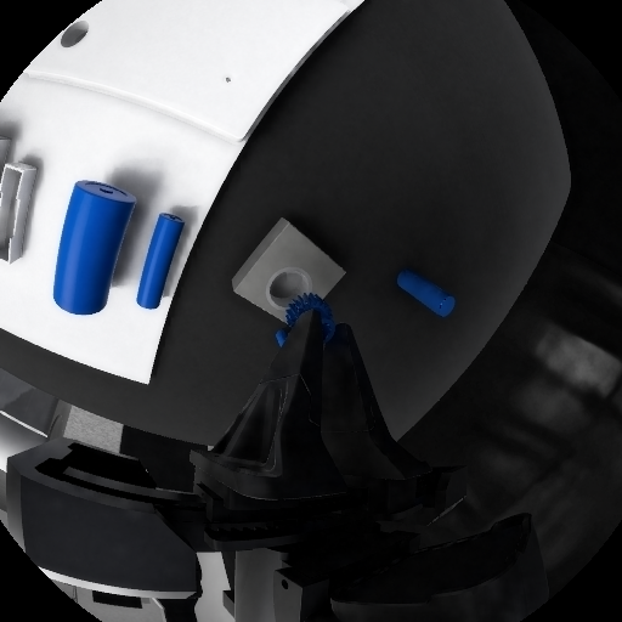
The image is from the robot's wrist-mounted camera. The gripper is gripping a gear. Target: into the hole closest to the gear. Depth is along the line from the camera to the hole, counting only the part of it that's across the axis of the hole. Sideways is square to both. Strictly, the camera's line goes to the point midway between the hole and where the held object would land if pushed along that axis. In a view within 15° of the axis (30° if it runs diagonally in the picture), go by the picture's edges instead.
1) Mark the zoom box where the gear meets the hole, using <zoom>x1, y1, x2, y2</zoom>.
<zoom>230, 230, 360, 360</zoom>
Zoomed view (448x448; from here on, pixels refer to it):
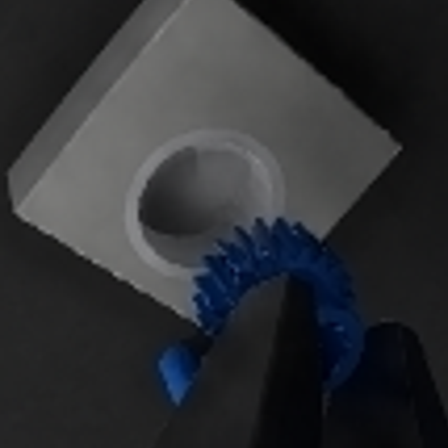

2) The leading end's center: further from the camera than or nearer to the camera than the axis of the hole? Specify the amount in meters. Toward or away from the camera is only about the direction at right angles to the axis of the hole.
further, 0.0052 m

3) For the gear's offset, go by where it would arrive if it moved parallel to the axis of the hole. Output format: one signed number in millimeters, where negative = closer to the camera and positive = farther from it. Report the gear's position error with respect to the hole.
5.2
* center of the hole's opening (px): (206, 207)
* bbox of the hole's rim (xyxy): [138, 141, 272, 268]
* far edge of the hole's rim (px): (238, 255)
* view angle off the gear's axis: 35.7 degrees
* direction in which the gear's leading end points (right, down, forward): [-0.37, -0.46, 0.81]
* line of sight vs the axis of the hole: 29.8 degrees
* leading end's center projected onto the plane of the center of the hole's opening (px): (224, 227)
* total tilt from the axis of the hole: 2.1 degrees
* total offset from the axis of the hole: 0.0052 m
